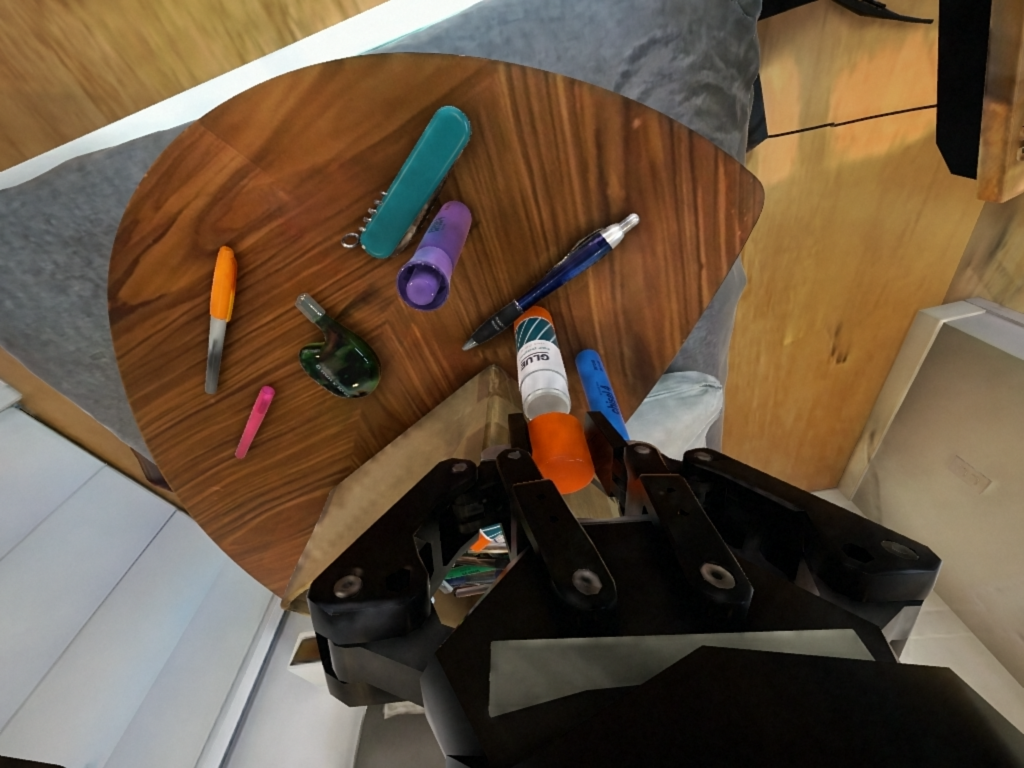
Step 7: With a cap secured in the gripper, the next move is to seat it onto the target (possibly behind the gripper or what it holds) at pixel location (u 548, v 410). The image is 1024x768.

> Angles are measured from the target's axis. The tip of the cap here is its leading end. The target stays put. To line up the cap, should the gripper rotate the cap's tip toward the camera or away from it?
Rotate the tip 6.1° away from the camera.

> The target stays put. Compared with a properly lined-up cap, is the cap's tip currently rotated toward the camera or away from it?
The tip is rotated 6.1° toward the camera.

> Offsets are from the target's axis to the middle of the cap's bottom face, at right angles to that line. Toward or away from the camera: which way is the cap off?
Toward the camera
